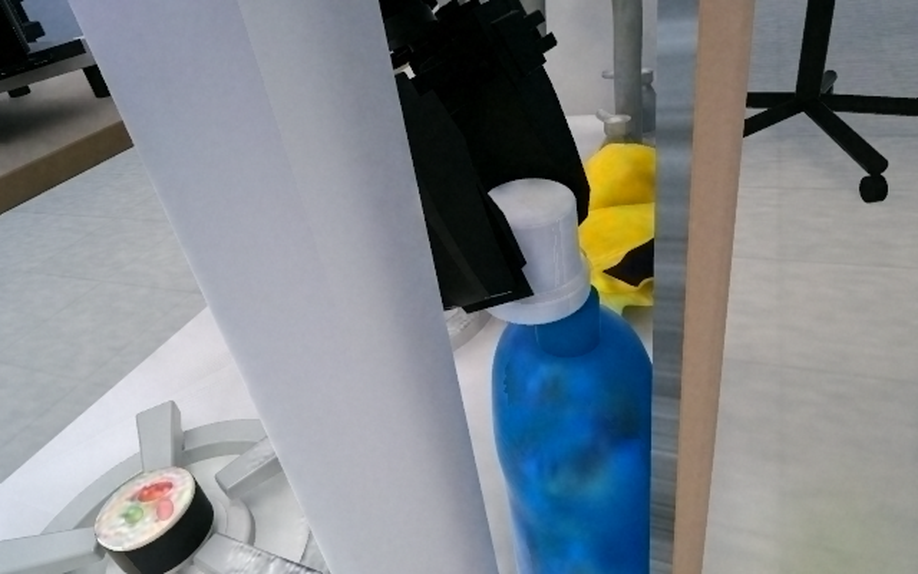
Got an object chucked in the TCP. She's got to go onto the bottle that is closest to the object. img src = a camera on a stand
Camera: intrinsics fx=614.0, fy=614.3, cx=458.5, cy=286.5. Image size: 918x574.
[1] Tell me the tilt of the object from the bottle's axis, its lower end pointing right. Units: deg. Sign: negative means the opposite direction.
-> -2
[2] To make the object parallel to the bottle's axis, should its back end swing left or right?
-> Left
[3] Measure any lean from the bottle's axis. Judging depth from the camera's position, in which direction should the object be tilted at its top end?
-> Away from the camera's position
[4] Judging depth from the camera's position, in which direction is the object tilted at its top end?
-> Toward the camera's position
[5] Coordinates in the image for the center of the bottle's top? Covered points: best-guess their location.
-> (564, 295)
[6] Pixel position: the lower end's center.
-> (533, 289)
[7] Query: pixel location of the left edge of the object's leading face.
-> (478, 293)
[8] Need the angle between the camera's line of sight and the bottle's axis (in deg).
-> 55°
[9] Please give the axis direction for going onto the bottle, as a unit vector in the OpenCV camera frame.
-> [0.16, 0.82, 0.55]
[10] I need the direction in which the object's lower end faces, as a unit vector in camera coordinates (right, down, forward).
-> [0.14, 0.80, 0.59]
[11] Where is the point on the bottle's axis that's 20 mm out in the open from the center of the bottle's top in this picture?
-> (558, 219)
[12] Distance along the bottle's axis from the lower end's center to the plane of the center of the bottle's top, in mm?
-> 3.4 mm
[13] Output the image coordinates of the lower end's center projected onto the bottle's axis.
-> (564, 283)
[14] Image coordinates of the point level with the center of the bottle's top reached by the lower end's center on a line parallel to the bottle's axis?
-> (535, 301)
